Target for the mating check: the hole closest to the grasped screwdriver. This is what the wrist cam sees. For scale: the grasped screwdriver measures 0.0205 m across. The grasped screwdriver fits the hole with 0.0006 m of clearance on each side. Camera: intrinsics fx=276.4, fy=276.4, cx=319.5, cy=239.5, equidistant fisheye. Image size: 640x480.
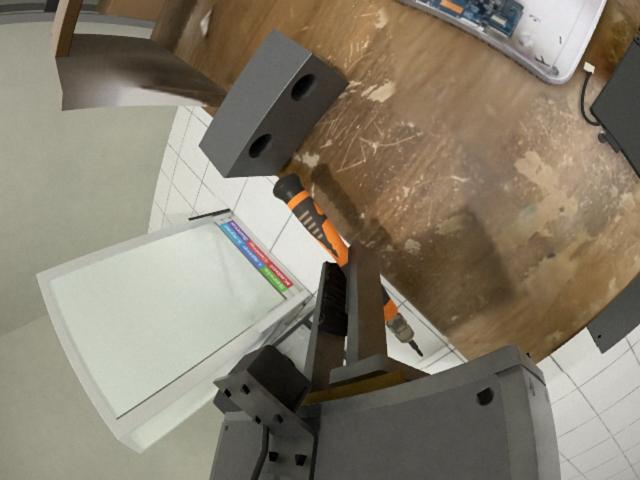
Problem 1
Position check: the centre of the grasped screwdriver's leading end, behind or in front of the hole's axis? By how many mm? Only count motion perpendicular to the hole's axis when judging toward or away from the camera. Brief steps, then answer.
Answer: Leading end at [280, 178], hole at [261, 146]
Gap along the axis ≈ 30.2 mm
Pushed straight in, it lands at [253, 149]
Its miss has a component of 2.8 px toward the viewer
Scale that way ≈ 0.74 px/mm
Offset = 2.8 / 0.74 = 3.8 mm
Answer: in front, 3.8 mm
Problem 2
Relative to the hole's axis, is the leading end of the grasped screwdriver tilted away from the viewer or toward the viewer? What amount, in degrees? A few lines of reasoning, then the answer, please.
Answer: If it were straight, the grasped screwdriver would be seen about 66° from end-on
It's seen about 75° from end-on
Its tail end leans 75 - 66 = 9° away from the viewer, so its leading end points toward the viewer
Answer: toward, 9 deg
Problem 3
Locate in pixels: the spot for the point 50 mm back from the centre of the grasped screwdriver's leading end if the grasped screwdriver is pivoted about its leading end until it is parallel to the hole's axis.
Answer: [333, 236]
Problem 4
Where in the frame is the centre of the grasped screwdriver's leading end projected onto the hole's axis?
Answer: [288, 174]
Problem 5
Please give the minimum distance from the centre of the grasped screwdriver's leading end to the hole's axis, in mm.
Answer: 6.5 mm
